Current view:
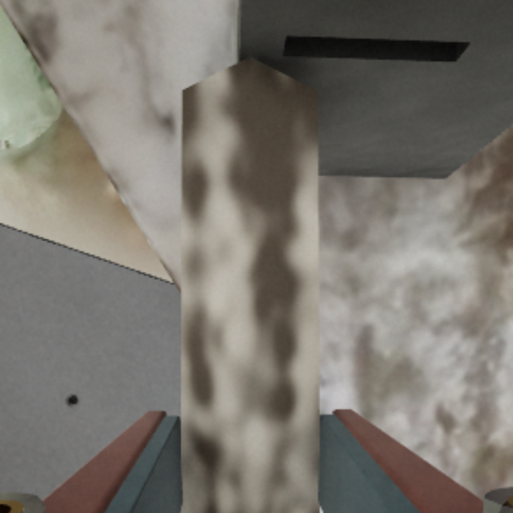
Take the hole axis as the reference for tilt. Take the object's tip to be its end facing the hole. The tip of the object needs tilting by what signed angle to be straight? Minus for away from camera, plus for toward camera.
-5°

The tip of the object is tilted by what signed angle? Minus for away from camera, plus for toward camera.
+5°

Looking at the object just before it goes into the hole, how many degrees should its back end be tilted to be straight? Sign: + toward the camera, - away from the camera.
+5°

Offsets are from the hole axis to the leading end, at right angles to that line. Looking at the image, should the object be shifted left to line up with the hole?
No

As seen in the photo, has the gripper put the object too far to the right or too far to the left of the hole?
It has put it too far to the left.

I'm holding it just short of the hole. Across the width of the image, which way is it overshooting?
To the left.
